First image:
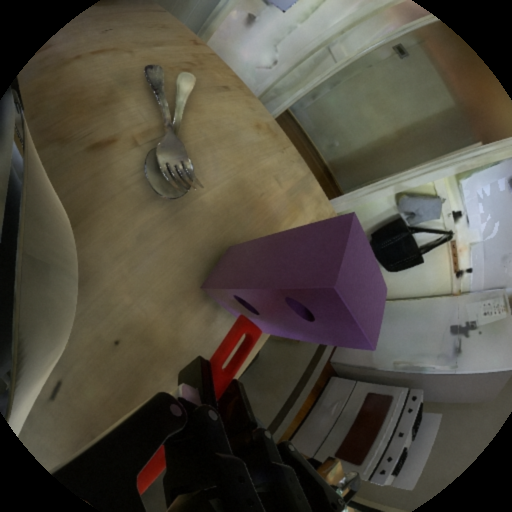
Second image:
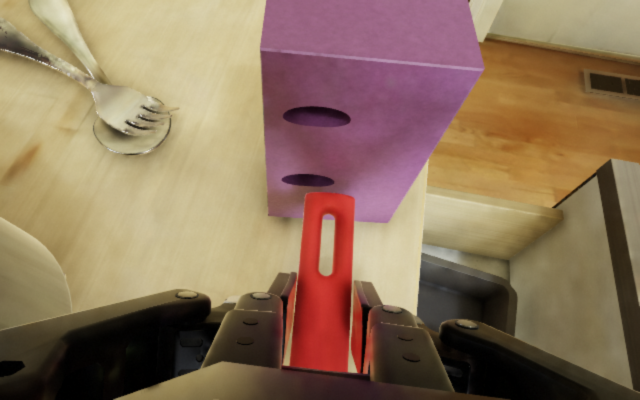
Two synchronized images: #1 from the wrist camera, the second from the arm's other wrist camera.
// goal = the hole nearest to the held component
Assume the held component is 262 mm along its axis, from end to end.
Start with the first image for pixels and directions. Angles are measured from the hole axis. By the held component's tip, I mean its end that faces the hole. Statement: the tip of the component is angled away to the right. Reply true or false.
true
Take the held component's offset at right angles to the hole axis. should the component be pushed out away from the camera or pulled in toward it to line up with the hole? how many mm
pulled in toward the camera, 5 mm
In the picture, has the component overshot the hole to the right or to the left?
It has overshot to the right.
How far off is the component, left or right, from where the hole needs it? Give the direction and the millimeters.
9 mm right
